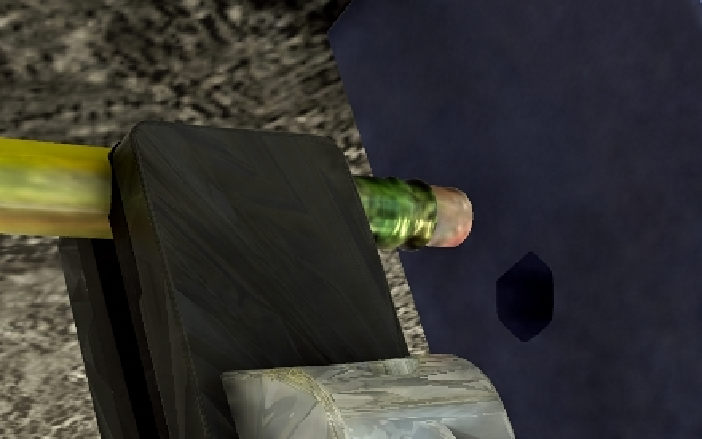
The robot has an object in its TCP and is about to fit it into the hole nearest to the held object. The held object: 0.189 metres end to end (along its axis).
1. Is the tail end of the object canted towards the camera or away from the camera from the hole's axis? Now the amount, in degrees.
1 degree towards
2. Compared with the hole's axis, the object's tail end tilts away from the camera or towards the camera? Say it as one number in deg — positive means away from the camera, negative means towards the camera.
-1
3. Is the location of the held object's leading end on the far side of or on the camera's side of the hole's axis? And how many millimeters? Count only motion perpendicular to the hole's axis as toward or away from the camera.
8 mm to the camera's side
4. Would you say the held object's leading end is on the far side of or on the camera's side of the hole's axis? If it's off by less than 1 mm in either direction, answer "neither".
camera's side
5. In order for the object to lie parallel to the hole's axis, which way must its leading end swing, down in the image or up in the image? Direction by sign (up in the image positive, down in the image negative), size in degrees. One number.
0
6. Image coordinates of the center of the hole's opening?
(524, 294)
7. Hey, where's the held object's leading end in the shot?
(456, 217)
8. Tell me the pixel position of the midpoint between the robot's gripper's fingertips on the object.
(197, 178)
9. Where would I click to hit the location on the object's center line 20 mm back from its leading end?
(295, 206)
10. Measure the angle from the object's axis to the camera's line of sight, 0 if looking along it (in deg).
50
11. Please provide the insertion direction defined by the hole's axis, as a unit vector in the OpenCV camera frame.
[0.80, 0.06, 0.60]
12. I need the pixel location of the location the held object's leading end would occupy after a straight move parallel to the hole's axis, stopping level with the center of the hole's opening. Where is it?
(576, 226)
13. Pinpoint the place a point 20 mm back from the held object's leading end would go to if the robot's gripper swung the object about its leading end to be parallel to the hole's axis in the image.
(294, 206)
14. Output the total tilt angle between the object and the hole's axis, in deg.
1
